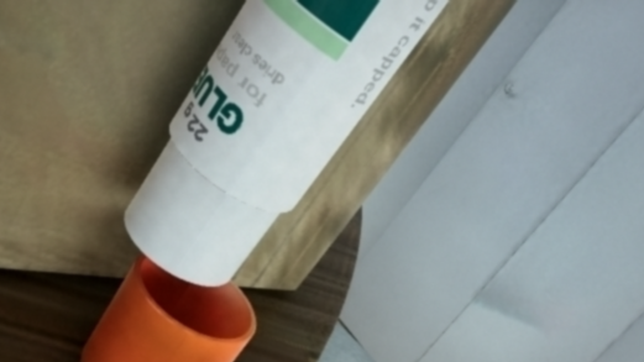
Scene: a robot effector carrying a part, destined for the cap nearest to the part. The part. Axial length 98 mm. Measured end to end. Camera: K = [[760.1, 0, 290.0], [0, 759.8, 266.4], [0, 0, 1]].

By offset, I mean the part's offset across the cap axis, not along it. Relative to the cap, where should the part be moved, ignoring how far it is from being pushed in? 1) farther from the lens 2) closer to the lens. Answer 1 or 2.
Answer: 2

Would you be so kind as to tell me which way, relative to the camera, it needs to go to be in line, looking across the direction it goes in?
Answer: Toward the camera

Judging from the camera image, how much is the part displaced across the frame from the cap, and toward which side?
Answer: 8.0 mm toward the left

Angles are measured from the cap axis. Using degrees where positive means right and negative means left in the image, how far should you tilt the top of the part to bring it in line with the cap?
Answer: -2°

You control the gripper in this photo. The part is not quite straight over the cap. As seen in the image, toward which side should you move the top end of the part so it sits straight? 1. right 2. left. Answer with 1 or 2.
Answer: 2

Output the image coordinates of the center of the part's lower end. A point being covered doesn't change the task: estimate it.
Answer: (180, 242)

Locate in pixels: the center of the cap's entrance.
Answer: (197, 293)

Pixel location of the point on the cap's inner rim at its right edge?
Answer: (250, 327)

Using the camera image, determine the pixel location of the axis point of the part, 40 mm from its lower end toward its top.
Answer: (299, 68)

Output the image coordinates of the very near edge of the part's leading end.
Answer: (161, 268)

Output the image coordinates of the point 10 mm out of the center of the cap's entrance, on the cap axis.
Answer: (224, 255)

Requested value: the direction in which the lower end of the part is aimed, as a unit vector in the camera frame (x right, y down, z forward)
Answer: [-0.56, 0.72, 0.42]

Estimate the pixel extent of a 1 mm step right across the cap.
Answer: 5.2

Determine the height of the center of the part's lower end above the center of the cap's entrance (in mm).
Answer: 6.1 mm

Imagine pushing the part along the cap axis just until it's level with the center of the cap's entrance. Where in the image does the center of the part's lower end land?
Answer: (165, 266)

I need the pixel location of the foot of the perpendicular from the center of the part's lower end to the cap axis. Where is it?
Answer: (213, 270)
